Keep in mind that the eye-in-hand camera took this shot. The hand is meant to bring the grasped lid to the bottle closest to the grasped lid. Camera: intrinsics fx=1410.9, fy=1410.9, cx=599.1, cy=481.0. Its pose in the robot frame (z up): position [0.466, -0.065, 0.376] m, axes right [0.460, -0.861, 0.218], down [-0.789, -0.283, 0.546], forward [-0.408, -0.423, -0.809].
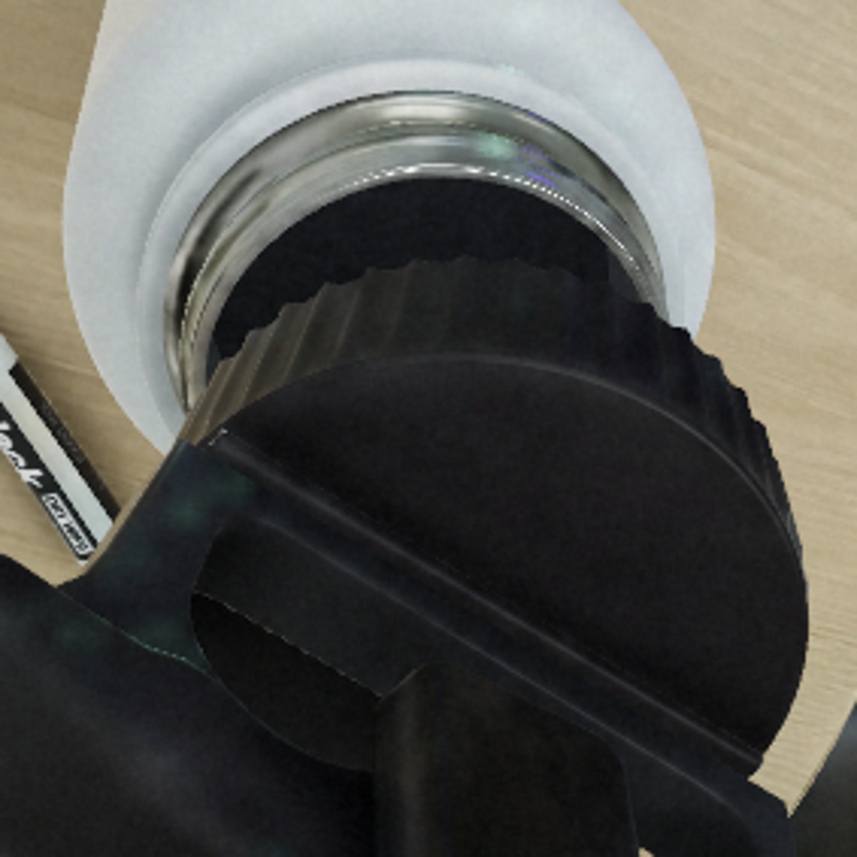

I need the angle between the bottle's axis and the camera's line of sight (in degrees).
31°

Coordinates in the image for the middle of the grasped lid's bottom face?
(479, 533)

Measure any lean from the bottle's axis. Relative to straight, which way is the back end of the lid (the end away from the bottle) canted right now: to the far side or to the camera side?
Camera side

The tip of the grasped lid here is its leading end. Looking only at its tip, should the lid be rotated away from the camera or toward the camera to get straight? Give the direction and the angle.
Toward the camera, 2°

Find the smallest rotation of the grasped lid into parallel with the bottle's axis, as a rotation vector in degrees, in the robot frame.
[10, 5, 0]

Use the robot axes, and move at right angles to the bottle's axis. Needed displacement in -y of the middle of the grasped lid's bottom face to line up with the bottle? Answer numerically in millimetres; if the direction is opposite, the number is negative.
-5

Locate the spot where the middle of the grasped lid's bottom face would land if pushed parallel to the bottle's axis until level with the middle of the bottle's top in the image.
(456, 443)

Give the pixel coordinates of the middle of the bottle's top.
(438, 392)

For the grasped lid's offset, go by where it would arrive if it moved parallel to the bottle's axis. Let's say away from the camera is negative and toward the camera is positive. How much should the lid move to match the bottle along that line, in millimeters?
+8 mm

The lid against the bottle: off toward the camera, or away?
away

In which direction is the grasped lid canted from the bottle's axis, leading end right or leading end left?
Right

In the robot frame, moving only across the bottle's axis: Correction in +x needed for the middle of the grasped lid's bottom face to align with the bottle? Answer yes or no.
Yes

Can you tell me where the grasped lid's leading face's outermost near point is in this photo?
(411, 256)

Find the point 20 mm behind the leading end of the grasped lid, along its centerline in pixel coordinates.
(471, 649)

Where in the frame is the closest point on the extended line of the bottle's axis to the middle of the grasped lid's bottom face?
(460, 479)

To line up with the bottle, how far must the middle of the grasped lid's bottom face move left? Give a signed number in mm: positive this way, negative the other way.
1

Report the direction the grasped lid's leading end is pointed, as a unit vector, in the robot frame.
[0.08, -0.17, -0.98]

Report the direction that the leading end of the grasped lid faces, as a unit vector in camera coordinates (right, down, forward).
[-0.03, -0.55, 0.83]
